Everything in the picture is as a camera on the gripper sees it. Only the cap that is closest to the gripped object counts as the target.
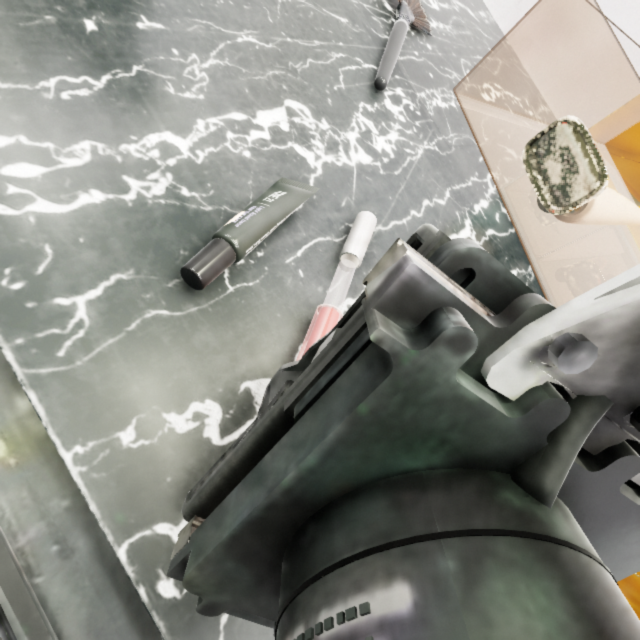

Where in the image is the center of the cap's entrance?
x=349, y=260
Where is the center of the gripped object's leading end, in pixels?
x=347, y=265
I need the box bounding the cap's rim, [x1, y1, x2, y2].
[340, 253, 359, 267]
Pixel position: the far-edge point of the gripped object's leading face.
x=344, y=271
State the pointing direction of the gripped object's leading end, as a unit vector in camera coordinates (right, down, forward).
[0.30, -0.77, 0.57]
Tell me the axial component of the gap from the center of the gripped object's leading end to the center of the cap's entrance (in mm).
7
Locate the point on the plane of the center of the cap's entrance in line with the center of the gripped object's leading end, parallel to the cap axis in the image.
x=350, y=258
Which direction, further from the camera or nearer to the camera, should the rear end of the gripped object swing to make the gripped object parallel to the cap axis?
Further
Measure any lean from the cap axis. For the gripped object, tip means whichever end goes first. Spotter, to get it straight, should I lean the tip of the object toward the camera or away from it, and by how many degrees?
Toward the camera, 3°
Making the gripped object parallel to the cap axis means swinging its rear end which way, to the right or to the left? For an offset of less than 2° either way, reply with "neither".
neither
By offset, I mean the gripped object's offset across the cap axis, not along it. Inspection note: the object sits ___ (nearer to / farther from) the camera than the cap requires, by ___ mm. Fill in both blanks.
Nearer to, 2 mm
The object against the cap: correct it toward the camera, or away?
away
